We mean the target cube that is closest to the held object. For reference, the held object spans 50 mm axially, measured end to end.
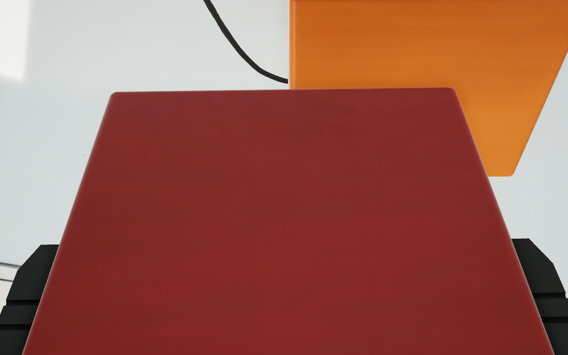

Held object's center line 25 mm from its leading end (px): [286, 334]
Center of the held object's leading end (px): [284, 210]
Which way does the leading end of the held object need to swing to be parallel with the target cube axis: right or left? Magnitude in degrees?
Right, 2°
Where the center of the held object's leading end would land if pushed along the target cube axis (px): [284, 103]
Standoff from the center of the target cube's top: 25 mm
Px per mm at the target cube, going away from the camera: 3.6
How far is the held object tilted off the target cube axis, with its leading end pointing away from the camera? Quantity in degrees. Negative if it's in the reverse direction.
11
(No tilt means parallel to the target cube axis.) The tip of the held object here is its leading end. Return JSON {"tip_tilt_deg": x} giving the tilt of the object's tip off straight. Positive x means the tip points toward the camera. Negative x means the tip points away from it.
{"tip_tilt_deg": -11}
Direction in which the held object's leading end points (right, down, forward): [-0.01, -0.65, 0.76]
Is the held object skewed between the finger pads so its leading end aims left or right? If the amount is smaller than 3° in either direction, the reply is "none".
none
